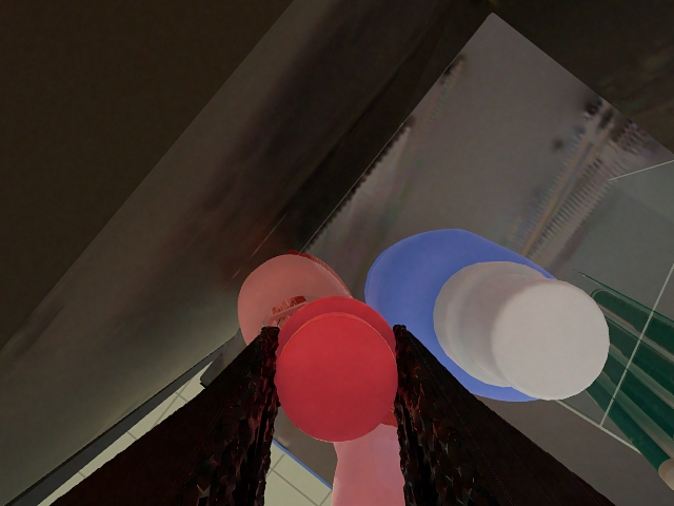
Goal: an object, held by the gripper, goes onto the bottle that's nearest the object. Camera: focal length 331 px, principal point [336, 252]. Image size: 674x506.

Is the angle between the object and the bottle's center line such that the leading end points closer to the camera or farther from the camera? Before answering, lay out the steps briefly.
If it were straight, the object would be seen about 16° from end-on
It's seen about 10° from end-on
Its back end leans 16 - 10 = 6° closer to the camera, so its leading end points farther from the camera
Answer: farther
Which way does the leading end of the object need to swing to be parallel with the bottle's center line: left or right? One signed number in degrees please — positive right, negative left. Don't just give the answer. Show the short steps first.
Leading end at [336, 356]
20 mm back along its center line: [336, 371]
If it were straight, that would be at [337, 379]
The difference has a component of 1.6 px left
At about 4.08 px/mm, that's 1.6 / 4.08 = 0.4 mm
Its back end leans asin(0.4 / 20) = 1° that way, so its leading end points right
Answer: -1
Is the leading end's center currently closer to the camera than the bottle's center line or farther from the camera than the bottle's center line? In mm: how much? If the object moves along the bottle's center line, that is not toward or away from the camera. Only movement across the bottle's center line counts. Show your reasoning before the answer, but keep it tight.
Leading end at [336, 356], bottle at [303, 352]
Gap along the axis ≈ 4.8 mm
Pushed straight on, it lands at [336, 351]
Its miss has a component of 4.9 px closer to the camera
Scale that way ≈ 3.16 px/mm
Offset = 4.9 / 3.16 = 1.6 mm
Answer: closer, 1.6 mm
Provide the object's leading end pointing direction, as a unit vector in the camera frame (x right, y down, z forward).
[-0.01, 0.12, 0.99]
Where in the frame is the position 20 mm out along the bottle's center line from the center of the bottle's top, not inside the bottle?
[296, 373]
